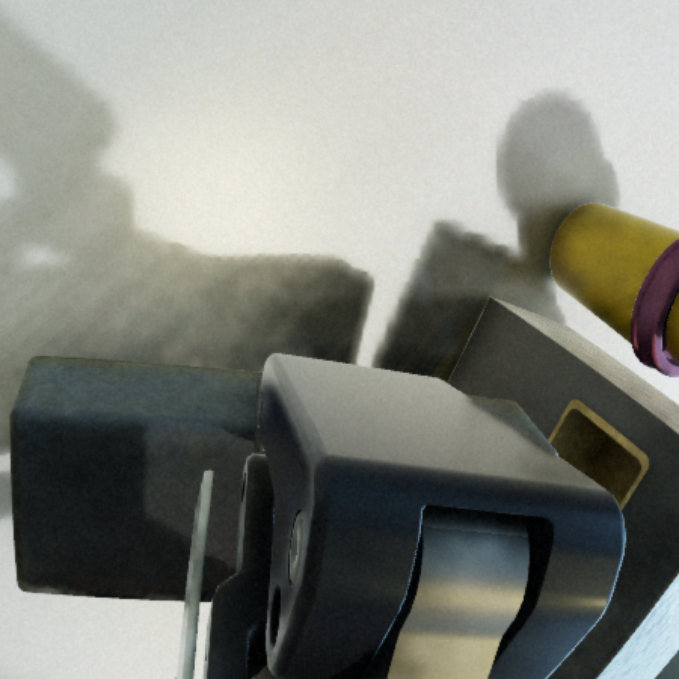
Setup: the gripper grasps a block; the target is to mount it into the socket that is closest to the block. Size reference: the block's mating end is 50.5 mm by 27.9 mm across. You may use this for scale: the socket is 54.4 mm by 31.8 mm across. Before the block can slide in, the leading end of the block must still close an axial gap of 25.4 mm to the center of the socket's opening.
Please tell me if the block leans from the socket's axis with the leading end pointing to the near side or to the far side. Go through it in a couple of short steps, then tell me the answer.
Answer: Leading end at (507, 504)
50 mm back along its center line: (333, 494)
If it were straight, that would be at (362, 491)
The difference has a component of 37.2 px to the far side
At about 2.49 px/mm, that's 37.2 / 2.49 = 14.9 mm
Its back end leans asin(14.9 / 50) = 17° that way, so its leading end points to the near side
So: Near side
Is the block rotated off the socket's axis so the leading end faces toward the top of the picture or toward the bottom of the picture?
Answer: Up
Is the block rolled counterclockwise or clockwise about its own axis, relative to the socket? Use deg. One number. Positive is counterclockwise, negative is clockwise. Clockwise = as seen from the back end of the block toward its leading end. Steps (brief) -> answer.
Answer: Across its leading end, its midline runs from (477, 571) to (540, 426)
Matched to the socket, that would run from (478, 572) to (539, 425)
So it's rolled about 1° clockwise
So: -1
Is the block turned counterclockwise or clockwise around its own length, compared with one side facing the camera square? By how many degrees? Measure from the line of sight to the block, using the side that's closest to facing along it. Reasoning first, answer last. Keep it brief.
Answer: Across its leading end, its midline runs from (477, 571) to (540, 426)
Square to the camera, that would run from (501, 594) to (511, 413)
So it's rolled about 36° clockwise
So: Clockwise, 36°
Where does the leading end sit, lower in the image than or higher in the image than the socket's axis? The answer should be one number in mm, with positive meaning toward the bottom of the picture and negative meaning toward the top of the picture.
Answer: -0.5
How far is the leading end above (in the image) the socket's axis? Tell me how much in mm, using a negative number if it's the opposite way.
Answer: 0.5
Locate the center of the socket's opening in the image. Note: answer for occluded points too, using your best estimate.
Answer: (561, 510)
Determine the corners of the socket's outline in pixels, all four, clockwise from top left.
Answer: (572, 404), (645, 465), (545, 614), (488, 547)
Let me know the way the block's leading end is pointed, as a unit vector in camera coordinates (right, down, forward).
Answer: [0.97, 0.06, 0.23]
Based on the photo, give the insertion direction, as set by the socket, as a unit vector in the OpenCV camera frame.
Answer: [0.86, 0.09, 0.51]
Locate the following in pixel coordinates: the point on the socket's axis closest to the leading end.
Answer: (506, 505)
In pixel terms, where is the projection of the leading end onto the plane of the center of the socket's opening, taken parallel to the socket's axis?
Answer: (562, 508)
